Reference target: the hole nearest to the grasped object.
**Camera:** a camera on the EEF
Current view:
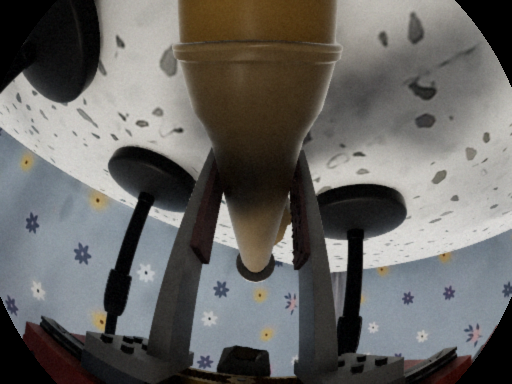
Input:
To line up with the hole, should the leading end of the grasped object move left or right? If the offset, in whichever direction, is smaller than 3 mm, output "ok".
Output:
ok
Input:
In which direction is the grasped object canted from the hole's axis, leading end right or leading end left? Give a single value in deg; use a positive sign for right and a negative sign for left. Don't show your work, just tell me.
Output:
0
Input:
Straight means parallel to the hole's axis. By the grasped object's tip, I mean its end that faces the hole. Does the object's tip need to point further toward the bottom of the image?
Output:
No
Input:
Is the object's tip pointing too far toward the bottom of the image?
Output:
Yes
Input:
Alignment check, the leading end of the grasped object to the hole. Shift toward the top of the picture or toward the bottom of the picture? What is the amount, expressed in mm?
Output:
1 mm up
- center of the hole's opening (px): [255, 262]
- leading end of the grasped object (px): [255, 263]
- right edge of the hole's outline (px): [266, 262]
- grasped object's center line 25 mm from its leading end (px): [255, 255]
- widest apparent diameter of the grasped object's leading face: 20 px
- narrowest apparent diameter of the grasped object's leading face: 19 px
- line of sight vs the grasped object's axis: 17°
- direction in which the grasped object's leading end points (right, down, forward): [-0.01, 0.63, 0.78]
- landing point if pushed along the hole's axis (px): [255, 263]
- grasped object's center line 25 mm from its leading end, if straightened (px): [255, 259]
